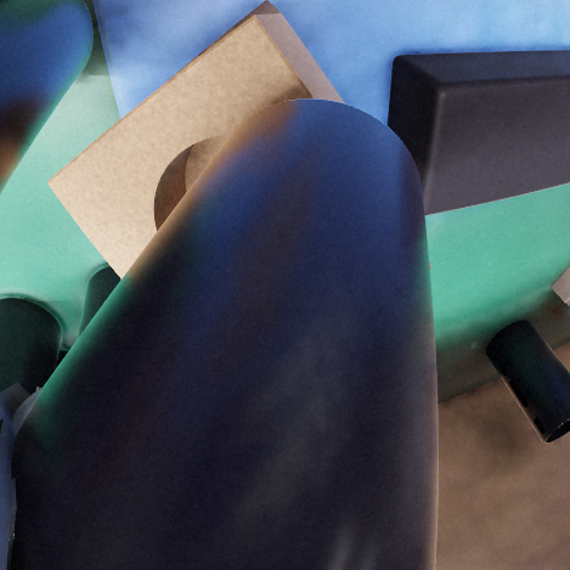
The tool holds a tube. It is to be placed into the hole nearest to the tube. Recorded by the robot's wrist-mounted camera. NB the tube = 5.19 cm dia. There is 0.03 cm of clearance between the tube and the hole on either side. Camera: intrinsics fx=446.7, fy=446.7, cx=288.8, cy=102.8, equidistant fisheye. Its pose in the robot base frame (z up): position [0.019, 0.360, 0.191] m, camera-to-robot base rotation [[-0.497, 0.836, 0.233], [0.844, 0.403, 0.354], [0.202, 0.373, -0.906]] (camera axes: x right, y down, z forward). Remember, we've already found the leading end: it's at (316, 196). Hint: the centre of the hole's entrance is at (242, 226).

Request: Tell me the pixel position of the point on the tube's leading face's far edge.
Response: (288, 267)

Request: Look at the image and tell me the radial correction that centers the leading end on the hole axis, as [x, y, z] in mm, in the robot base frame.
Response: [21.2, -10.5, -4.1]

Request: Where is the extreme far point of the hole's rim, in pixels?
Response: (221, 296)

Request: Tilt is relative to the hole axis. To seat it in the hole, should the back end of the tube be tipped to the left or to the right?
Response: right

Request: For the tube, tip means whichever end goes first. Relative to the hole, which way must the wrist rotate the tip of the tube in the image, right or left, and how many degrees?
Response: Left, 2 degrees

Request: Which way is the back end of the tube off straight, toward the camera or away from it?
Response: Away from the camera, by 10°.

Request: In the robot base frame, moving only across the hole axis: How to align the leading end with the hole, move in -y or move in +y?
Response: -y

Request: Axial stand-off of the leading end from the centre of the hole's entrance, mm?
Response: 5.7 mm

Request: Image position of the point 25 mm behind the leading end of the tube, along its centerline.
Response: (297, 260)

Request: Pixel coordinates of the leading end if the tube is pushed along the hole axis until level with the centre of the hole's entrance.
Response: (317, 187)

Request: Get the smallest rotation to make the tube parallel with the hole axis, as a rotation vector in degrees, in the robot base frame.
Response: [0, -9, -4]

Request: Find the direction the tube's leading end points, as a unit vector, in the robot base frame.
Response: [-0.17, 0.35, -0.92]

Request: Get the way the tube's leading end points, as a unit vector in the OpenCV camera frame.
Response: [0.20, -0.35, 0.92]

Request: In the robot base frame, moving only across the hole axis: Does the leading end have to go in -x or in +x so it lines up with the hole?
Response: +x

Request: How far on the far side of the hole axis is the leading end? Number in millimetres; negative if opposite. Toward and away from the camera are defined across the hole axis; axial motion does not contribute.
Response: -18.1

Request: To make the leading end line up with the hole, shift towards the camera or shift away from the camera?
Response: Away
